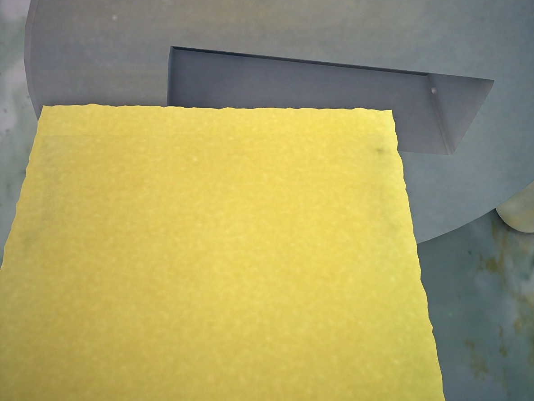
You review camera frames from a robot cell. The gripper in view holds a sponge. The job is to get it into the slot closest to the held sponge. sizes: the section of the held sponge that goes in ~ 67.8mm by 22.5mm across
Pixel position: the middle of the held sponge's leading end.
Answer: (222, 139)
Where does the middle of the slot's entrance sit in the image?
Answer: (327, 106)
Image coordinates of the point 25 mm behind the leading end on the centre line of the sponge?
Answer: (219, 245)
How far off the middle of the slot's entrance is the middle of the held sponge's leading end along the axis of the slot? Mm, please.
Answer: 10.5 mm
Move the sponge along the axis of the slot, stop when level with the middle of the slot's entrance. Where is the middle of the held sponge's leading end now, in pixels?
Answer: (221, 104)
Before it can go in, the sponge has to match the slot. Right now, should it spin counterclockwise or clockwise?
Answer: clockwise
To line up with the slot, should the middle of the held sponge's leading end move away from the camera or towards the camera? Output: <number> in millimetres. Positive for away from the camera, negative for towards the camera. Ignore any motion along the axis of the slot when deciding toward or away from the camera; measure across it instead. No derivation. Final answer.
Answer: 3.0
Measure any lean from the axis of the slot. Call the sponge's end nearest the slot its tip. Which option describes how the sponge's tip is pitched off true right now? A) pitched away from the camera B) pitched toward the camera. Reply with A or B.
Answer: B
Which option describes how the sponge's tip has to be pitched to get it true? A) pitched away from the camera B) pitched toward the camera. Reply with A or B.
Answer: A
